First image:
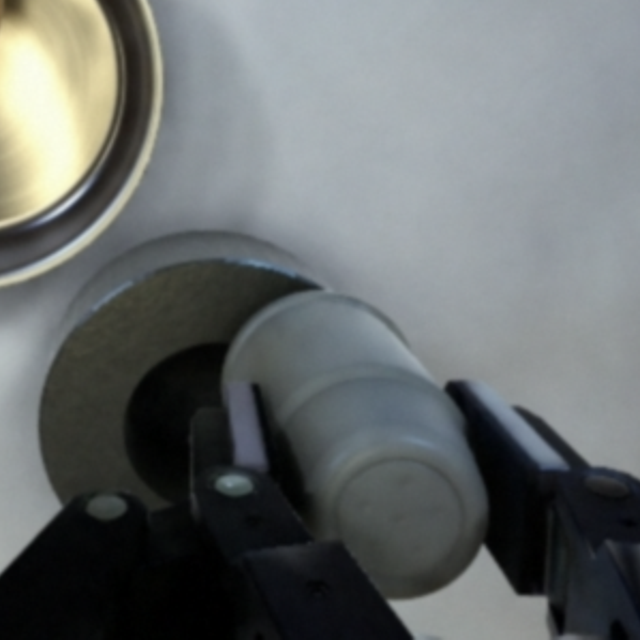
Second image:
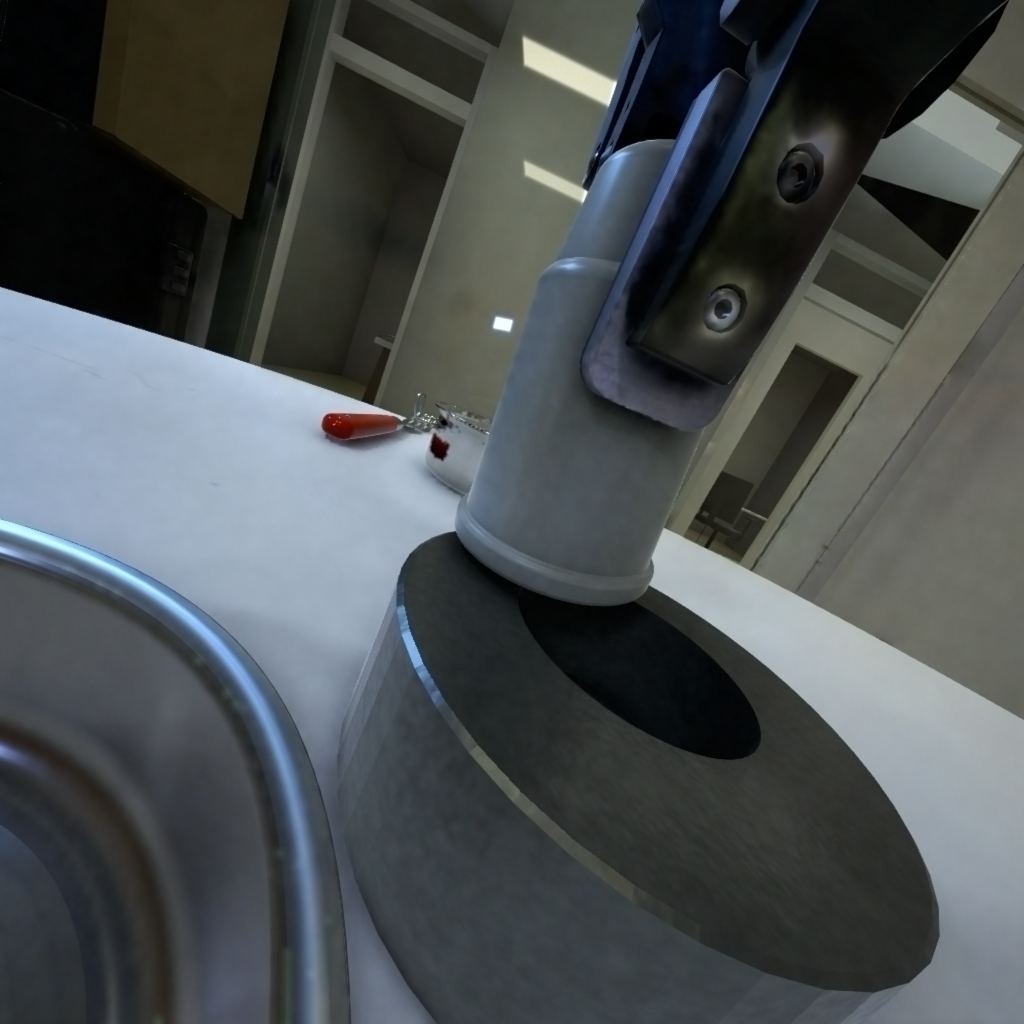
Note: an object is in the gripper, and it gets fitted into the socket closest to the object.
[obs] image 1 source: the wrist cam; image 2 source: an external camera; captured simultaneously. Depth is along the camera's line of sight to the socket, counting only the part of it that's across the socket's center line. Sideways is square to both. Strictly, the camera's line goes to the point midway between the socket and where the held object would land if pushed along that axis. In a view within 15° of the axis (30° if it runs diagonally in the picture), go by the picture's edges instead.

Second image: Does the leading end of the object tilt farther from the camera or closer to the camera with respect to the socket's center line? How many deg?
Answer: 7 degrees farther

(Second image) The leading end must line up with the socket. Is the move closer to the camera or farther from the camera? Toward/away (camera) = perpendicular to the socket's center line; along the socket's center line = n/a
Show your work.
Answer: The second image: leading end at (549, 547), socket at (631, 644)
The first image: leading end at (317, 382), socket at (216, 429)
Let g be the gap along the axis, d the offset away from the second image's camera, and s the offset to the right in the second image
s ≈ -23.8 mm
In the second image it looks 8.2 mm out along the axis: 0.92 g + 0.38 d + 0.06 s = 8.2
In the first image it looks 26.4 mm across the axis (right is positive): 0.74 d - 0.67 s = 26.4
Solving: g = 4.6 mm, d = 14.1 mm
Final answer: Closer

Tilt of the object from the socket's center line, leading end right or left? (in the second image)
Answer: Right

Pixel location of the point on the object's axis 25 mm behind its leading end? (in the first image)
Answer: (337, 417)

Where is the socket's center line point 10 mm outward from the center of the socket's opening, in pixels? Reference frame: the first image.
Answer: (221, 449)

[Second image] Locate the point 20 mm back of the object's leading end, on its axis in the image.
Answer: (578, 467)

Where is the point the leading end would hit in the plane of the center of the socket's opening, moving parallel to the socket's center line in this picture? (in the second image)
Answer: (541, 564)

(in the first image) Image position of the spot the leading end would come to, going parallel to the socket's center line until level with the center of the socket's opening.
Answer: (312, 374)
